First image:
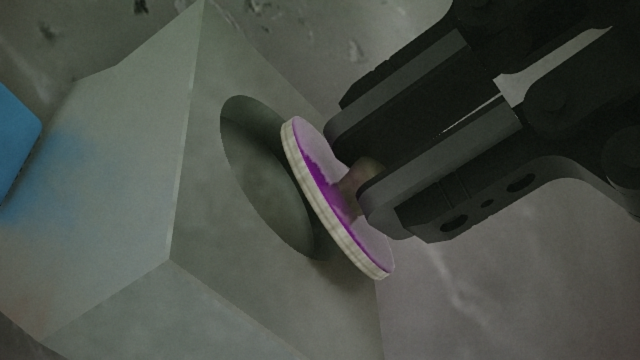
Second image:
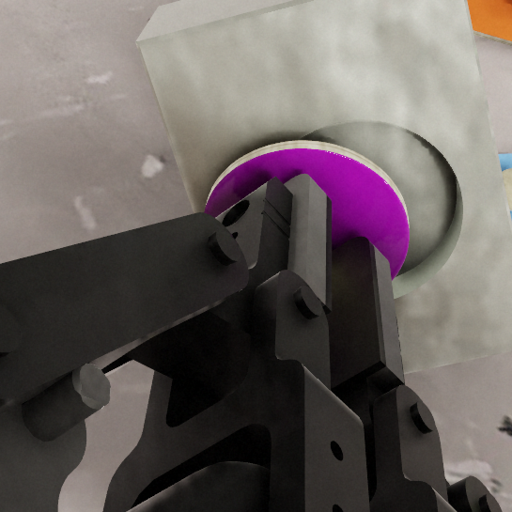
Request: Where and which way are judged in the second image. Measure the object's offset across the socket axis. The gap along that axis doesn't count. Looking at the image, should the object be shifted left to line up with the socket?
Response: No

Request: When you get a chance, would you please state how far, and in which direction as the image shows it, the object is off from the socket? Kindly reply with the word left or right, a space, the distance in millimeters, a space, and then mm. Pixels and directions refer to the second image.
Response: left 11 mm

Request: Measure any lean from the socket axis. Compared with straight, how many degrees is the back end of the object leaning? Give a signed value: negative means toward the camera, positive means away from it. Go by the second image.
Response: +10°

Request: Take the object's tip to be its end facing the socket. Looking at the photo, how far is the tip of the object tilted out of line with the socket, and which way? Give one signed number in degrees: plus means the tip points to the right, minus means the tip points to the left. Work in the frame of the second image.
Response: 4°
